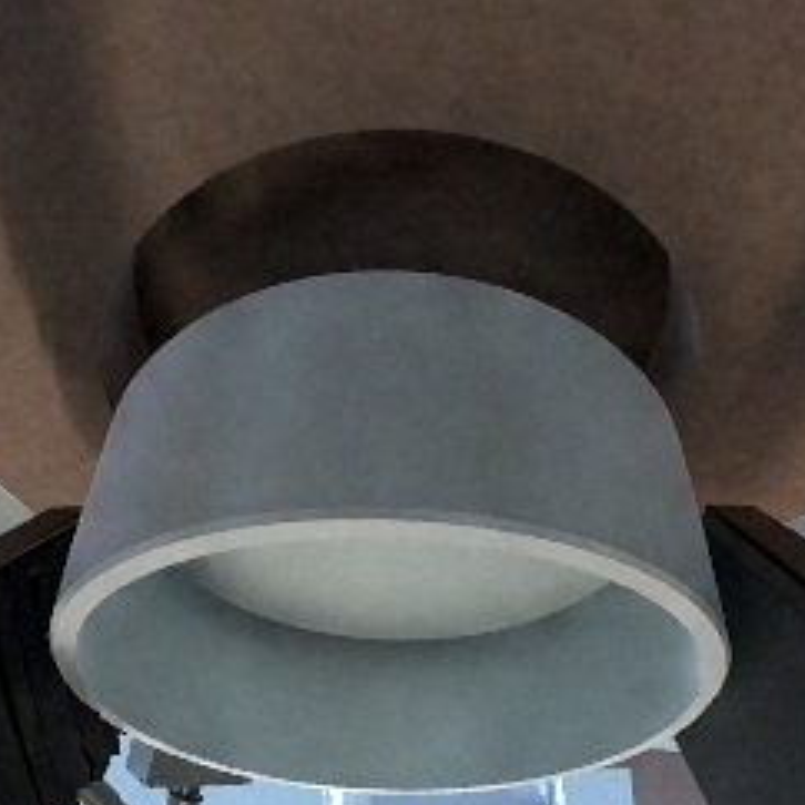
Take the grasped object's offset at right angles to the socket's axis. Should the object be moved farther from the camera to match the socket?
No
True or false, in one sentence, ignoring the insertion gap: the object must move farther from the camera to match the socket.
False, it must not move farther from the camera.
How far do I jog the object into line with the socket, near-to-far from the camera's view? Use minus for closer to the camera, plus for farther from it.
-7.5 mm
